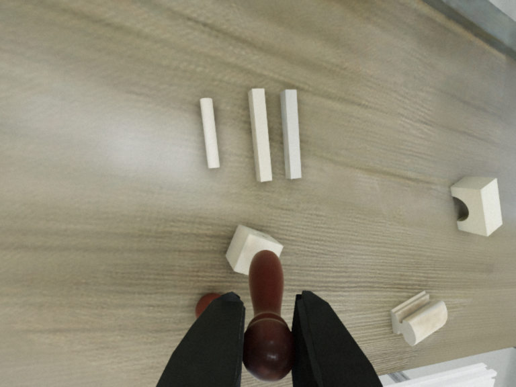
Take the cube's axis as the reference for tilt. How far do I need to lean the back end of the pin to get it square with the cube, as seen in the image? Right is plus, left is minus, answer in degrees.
21°
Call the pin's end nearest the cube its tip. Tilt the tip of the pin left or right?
Left
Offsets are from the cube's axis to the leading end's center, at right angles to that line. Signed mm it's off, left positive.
6.3 mm
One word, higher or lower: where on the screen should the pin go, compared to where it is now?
lower
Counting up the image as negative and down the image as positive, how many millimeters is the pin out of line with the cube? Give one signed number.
-9.0 mm
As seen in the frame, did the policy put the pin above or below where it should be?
Above
